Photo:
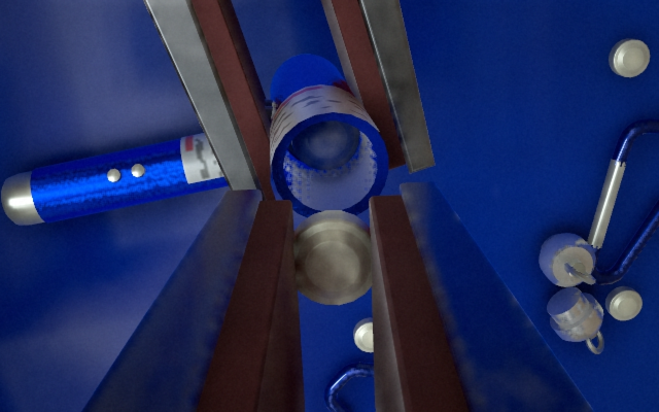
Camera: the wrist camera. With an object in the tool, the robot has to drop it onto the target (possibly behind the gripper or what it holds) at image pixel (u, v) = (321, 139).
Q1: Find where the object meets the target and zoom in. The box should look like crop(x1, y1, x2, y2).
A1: crop(190, 20, 480, 310)
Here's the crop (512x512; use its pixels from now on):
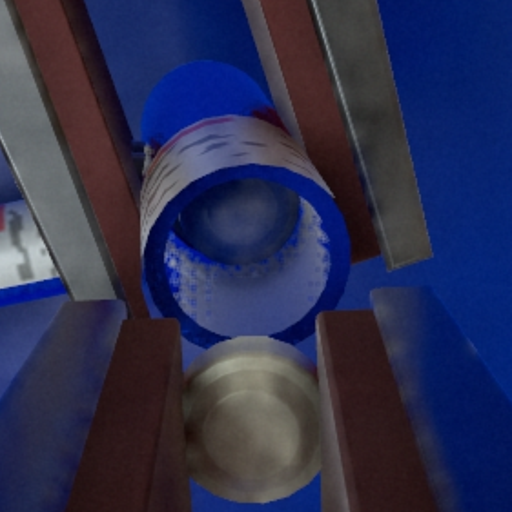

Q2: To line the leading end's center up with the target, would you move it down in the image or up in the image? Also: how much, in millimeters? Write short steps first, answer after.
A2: Leading end at (252, 409), target at (232, 210)
Gap along the axis ≈ 24.0 mm
Pushed straight on, it lands at (232, 290)
Its miss has a component of 79.4 px down in the image
Scale that way ≈ 13.28 px/mm
Offset = 79.4 / 13.28 = 6.0 mm
=> up, 6.0 mm

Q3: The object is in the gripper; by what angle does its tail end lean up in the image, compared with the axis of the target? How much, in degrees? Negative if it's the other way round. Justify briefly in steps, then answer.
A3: Leading end at (252, 409)
10 mm back along its center line: (250, 485)
If it were straight, that would be at (265, 484)
The difference has a component of 0.7 px down in the image
At about 18.71 px/mm, that's 0.7 / 18.71 = 0.0 mm
Its tail end leans asin(0.0 / 10) = 0° that way
=> 0
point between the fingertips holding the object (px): (256, 505)
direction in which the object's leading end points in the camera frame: [0.01, -0.31, 0.95]
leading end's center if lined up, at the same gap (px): (253, 307)
